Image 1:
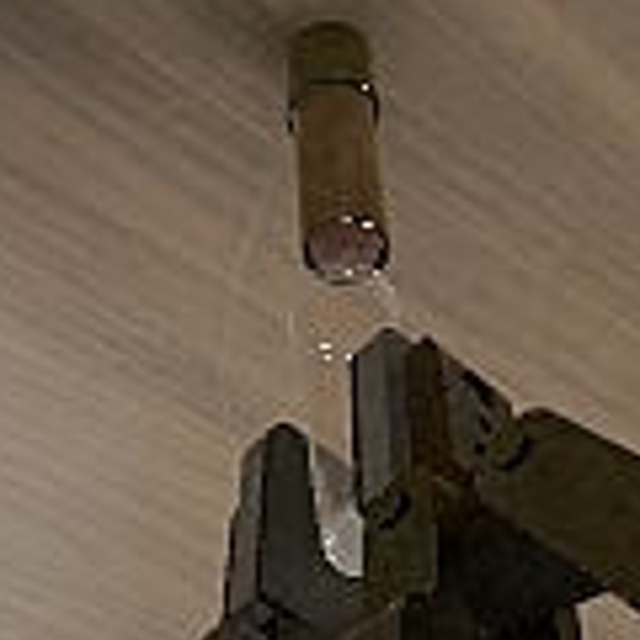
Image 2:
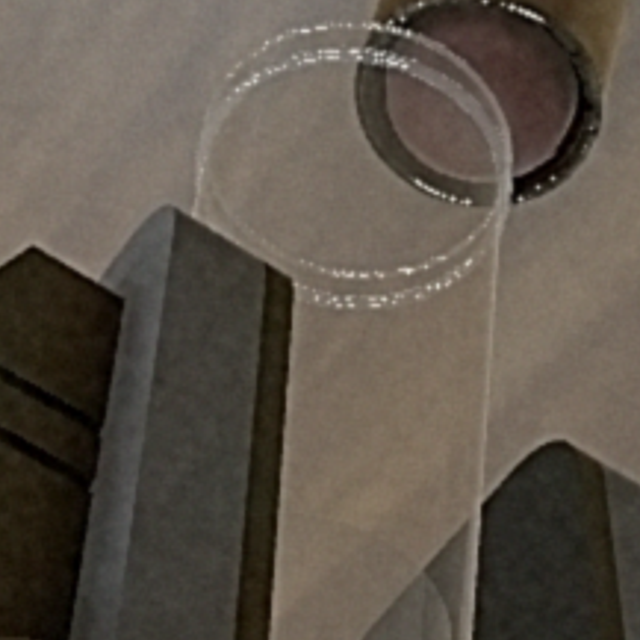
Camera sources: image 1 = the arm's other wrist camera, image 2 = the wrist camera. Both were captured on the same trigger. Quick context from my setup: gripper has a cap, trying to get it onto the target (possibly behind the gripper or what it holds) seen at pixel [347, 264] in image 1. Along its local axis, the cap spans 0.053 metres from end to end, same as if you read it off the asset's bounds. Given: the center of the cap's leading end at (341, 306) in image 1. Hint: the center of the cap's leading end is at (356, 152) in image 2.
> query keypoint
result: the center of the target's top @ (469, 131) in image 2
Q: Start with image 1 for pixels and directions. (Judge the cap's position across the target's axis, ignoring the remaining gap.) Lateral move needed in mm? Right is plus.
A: 1.5 mm
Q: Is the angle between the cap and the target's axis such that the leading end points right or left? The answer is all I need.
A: left
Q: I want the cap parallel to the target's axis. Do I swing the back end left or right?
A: left
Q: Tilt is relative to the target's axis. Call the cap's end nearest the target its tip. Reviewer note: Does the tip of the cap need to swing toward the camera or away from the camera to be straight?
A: The tip needs to swing 5° toward the camera.
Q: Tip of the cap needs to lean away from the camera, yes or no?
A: No
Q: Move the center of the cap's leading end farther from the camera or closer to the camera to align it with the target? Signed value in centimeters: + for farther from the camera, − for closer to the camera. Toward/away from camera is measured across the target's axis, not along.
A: -0.59
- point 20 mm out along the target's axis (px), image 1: (354, 349)
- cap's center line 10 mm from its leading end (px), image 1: (348, 344)
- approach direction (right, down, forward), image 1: [-0.06, -0.68, 0.73]
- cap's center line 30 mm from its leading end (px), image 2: (309, 502)
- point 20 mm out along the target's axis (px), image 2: (414, 331)
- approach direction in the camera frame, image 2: [0.17, -0.65, 0.74]
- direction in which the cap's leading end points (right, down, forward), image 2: [0.07, -0.70, 0.72]
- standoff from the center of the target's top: 0.38 cm
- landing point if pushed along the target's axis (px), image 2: (368, 117)
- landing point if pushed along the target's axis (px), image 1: (340, 291)
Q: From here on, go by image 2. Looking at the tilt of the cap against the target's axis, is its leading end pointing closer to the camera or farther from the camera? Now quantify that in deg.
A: closer, 1 degree
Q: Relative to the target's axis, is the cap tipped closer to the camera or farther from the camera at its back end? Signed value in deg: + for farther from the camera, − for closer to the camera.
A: 1
